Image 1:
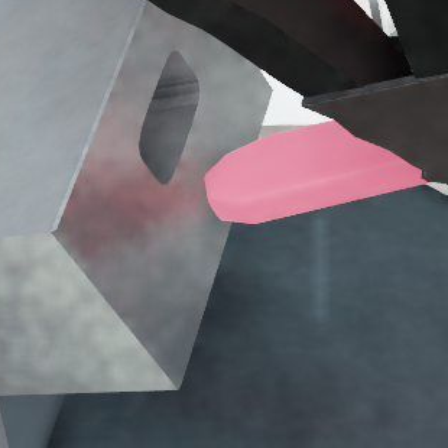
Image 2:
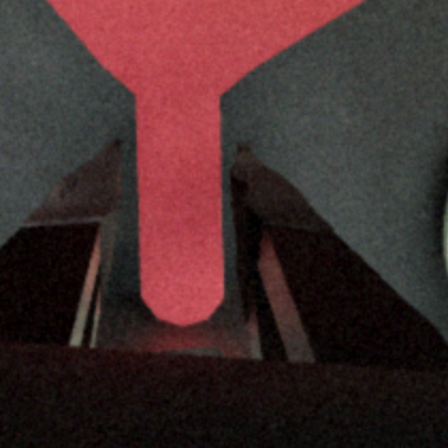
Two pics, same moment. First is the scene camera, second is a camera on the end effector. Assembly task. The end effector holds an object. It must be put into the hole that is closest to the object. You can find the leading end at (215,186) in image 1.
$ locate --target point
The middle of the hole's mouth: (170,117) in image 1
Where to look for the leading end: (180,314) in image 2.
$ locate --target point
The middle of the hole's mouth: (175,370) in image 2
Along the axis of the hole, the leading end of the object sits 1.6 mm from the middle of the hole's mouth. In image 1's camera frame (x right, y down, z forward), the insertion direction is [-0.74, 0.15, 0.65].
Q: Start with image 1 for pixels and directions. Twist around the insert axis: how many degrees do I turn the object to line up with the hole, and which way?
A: 9°, counterclockwise

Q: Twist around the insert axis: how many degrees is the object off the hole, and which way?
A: 9°, clockwise

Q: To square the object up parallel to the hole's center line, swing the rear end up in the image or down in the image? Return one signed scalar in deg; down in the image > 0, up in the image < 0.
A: 3

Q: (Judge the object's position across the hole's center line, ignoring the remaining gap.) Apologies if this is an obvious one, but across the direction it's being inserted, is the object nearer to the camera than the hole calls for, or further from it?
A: further

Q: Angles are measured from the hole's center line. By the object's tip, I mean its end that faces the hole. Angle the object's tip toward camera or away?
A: toward
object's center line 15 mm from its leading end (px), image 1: (296,171)
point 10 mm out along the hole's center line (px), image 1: (225,108)
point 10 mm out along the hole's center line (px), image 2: (175,343)
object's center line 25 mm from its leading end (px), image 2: (184,245)
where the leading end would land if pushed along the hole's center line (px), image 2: (180,318)
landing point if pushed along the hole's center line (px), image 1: (206,187)
